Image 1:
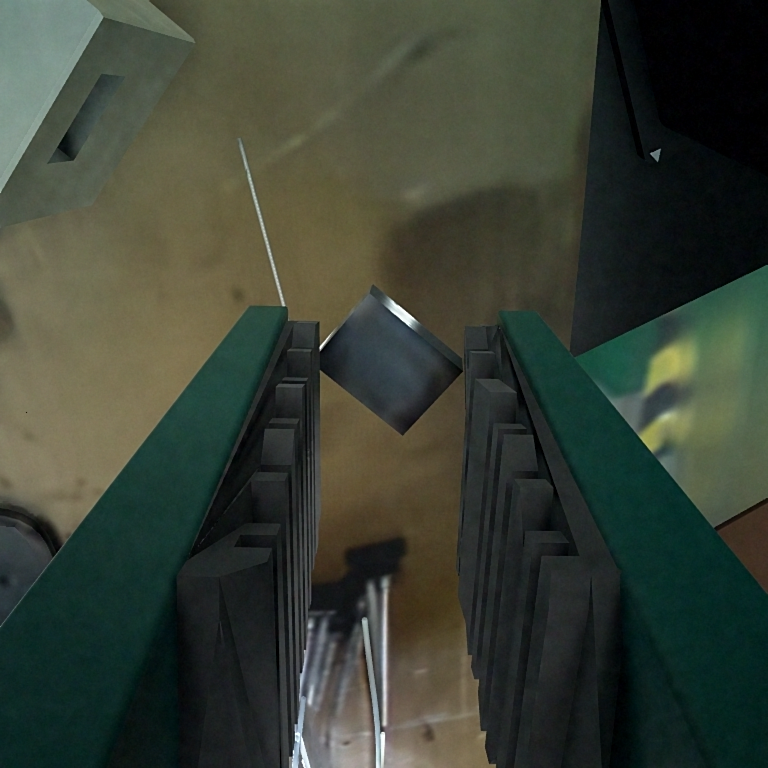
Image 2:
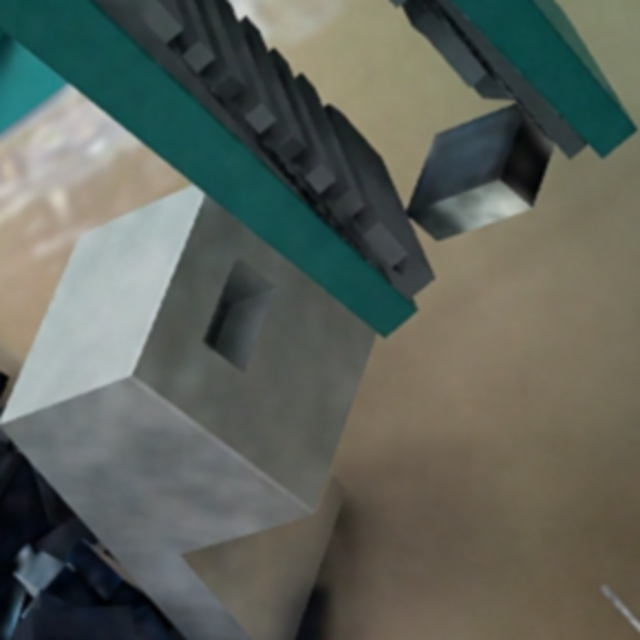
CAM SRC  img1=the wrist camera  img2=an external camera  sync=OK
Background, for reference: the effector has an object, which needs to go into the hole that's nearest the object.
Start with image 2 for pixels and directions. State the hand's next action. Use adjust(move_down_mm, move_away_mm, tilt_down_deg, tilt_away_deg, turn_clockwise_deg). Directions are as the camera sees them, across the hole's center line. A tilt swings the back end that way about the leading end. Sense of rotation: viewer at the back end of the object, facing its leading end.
adjust(4.7, 1.9, -1, 0, -1)
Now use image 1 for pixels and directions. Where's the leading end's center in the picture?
(342, 322)
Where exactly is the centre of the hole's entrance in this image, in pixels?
(86, 119)
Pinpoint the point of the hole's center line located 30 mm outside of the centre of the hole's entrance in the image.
(305, 294)
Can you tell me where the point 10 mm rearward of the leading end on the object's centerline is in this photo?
(412, 380)
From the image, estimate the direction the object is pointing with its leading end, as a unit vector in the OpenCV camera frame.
[-0.77, -0.62, -0.17]
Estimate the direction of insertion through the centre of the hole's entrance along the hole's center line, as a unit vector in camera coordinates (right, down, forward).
[-0.78, -0.61, -0.15]
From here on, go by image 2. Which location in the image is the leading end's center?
(436, 187)
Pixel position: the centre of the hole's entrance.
(240, 314)
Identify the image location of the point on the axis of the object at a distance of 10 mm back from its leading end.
(508, 161)
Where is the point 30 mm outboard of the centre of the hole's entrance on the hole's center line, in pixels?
(431, 241)
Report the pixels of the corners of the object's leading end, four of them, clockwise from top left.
(435, 134), (467, 162), (437, 241), (404, 213)
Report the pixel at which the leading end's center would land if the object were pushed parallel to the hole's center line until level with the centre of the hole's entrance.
(211, 277)
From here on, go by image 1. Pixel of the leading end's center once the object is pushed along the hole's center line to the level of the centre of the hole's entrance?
(72, 107)
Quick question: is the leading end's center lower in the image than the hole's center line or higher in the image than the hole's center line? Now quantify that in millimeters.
0 mm
